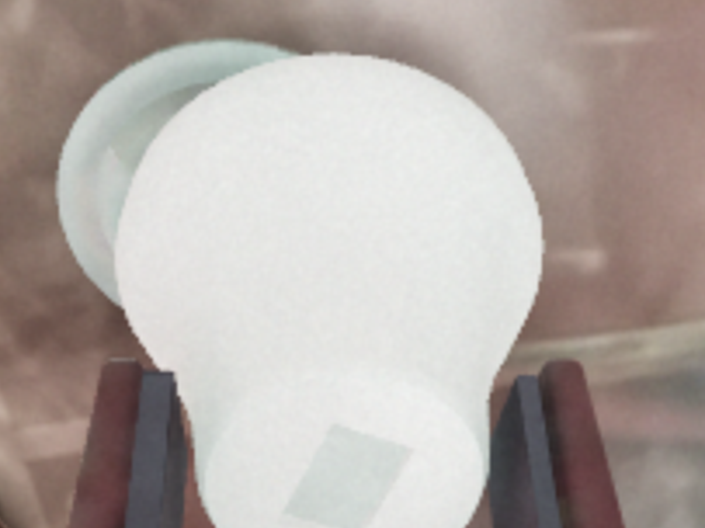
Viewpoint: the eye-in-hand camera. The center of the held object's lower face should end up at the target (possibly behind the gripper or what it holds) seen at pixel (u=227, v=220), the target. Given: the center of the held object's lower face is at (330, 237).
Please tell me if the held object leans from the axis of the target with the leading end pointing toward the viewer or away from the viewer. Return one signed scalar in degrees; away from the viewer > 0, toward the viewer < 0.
-1
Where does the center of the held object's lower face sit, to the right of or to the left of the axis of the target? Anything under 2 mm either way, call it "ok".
right
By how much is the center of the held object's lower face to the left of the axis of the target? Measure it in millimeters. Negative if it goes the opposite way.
-14.8
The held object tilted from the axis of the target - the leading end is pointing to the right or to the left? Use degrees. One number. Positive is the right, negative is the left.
-1
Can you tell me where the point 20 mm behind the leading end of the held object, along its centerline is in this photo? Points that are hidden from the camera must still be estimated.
(335, 322)
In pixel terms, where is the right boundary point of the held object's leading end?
(526, 243)
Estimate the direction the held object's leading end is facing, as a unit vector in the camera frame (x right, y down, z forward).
[-0.07, -0.42, 0.91]
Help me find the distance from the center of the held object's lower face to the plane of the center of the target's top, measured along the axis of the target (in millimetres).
2.6
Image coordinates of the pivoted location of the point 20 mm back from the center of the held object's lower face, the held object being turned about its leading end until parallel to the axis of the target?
(334, 319)
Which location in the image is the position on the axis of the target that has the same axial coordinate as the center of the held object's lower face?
(226, 229)
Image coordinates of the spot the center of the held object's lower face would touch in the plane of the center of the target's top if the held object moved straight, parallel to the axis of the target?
(329, 228)
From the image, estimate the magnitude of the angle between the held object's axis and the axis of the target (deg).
1
